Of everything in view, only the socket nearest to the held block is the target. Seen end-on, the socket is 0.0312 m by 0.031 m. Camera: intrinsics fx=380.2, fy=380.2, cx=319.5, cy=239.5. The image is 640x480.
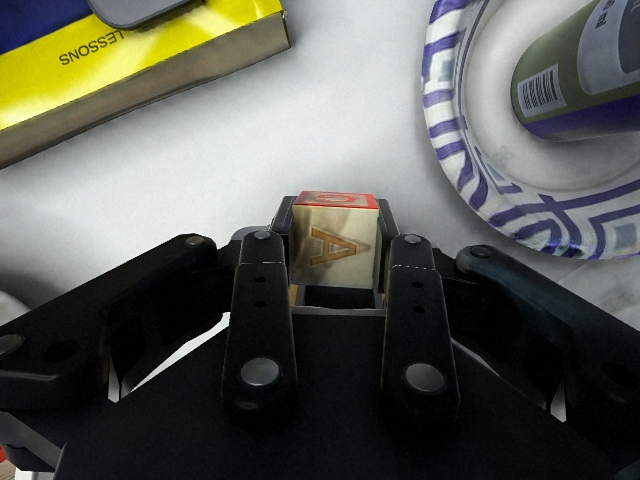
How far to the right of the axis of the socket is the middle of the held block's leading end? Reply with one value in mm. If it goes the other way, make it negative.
-4.0
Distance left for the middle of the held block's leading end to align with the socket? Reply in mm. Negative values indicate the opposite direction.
-4.0
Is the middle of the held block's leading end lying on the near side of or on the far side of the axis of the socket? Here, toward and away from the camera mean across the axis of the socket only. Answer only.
Far side
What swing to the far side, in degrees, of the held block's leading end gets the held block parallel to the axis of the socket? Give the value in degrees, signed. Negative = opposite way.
+15
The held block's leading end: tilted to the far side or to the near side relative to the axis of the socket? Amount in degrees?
15° to the near side
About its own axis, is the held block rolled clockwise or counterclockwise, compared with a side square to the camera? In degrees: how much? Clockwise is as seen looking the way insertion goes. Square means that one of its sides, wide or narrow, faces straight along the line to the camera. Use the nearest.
1° clockwise
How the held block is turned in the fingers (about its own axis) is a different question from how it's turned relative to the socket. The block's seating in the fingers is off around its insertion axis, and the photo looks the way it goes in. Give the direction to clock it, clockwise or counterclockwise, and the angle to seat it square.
counterclockwise, 2°
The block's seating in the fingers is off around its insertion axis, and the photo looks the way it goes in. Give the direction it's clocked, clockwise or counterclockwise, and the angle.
clockwise, 2°
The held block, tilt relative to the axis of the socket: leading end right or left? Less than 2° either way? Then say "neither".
neither
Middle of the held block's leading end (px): (332, 272)
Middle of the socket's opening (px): (339, 308)
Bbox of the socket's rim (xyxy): [298, 282, 378, 337]
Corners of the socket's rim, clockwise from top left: (305, 282), (373, 287), (378, 337), (298, 332)
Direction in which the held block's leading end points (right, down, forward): [-0.04, 0.96, 0.29]
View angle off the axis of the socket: 48°
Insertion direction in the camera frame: [-0.04, 0.85, 0.53]
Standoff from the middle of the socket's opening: 16.8 mm
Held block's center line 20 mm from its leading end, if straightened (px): (335, 230)
